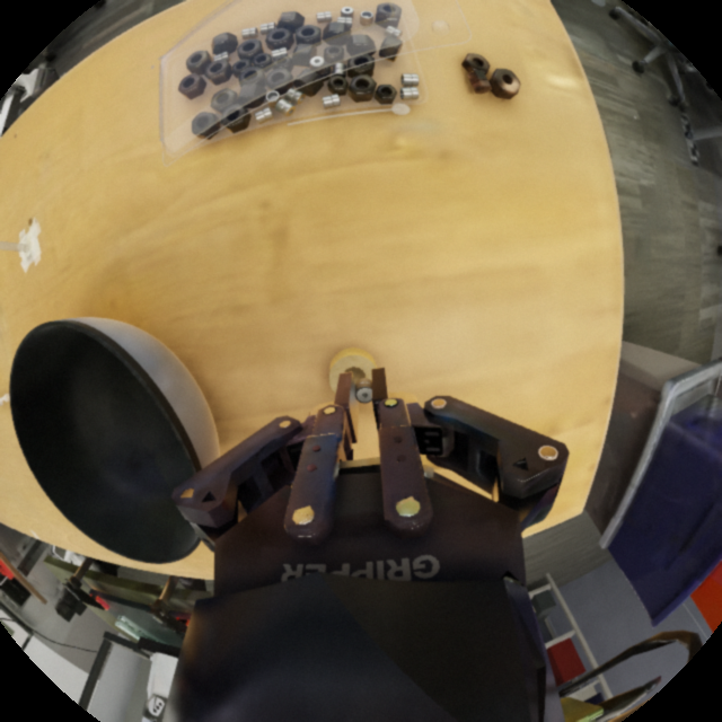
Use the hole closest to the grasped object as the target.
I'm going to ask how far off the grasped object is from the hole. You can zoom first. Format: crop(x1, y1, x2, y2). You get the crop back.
crop(290, 330, 410, 450)
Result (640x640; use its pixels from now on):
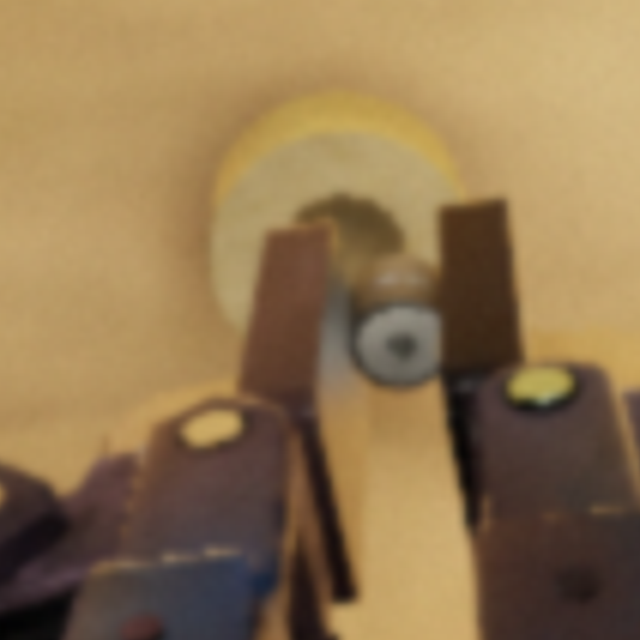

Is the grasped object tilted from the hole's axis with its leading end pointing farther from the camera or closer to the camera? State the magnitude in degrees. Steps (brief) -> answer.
If it were straight, the grasped object would be seen about 24° from end-on
It's seen about 27° from end-on
Its back end leans 27 - 24 = 3° farther from the camera, so its leading end points closer to the camera
=> 3 degrees closer

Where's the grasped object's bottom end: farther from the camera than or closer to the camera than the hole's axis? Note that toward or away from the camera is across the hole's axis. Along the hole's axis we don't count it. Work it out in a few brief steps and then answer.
Leading end at x=400, y=298, hole at x=342, y=257
Gap along the axis ≈ 22.8 mm
Pushed straight in, it lands at x=387, y=220
Its miss has a component of 31.4 px closer to the camera
Scale that way ≈ 8.01 px/mm
Offset = 31.4 / 8.01 = 3.9 mm
=> closer

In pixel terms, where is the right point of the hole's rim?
x=407, y=249

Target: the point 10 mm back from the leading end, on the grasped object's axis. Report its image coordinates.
x=401, y=345

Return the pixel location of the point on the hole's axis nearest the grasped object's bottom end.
x=349, y=339

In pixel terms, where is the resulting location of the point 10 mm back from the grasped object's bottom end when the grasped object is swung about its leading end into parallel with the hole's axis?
x=406, y=339
